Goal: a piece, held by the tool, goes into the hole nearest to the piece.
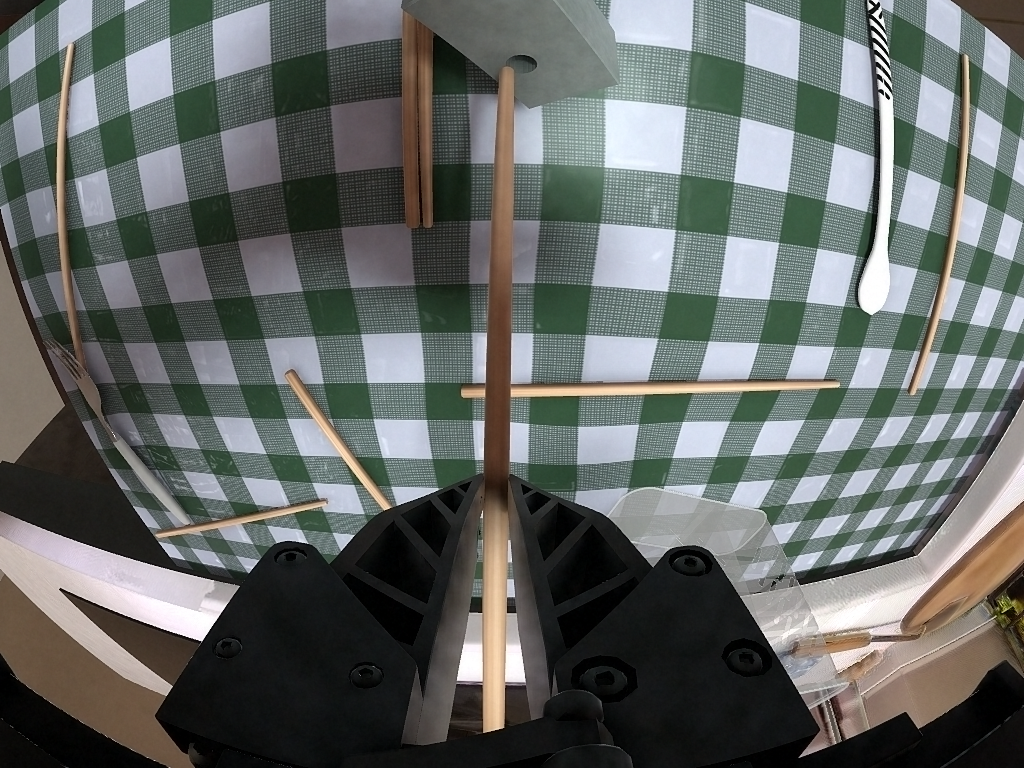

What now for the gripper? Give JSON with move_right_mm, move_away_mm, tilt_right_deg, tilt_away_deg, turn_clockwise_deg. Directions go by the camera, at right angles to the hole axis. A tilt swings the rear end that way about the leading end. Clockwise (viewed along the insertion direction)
{"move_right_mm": 4.3, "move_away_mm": 0.2, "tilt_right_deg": 0, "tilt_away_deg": 2, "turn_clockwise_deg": 0}
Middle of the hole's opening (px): (521, 64)
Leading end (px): (506, 69)
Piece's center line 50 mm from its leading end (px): (502, 212)
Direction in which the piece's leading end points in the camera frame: [0.02, -1.00, 0.03]
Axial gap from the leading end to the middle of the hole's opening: 0.0023 m
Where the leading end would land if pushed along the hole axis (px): (507, 63)
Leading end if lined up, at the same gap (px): (521, 69)
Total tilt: 2°
